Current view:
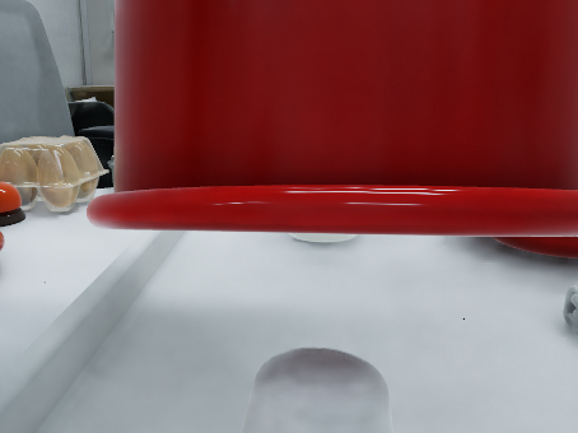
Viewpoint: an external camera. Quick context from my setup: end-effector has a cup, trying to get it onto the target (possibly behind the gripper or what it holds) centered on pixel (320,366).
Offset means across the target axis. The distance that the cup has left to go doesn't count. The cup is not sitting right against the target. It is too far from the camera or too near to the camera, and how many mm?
Too near to the camera, by 3.5 mm.

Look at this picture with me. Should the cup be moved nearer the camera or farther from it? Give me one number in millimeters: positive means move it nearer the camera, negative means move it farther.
-3.5 mm

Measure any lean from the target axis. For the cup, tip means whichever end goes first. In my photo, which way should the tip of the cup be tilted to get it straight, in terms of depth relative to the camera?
Away from the camera

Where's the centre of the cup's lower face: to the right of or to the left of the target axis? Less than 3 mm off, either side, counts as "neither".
neither
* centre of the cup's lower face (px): (331, 229)
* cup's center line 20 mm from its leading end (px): (336, 120)
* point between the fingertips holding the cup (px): (220, 110)
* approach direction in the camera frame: [0.03, 0.93, 0.36]
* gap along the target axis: 30.7 mm
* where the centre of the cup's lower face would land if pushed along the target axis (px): (321, 373)
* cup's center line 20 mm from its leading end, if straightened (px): (338, 119)
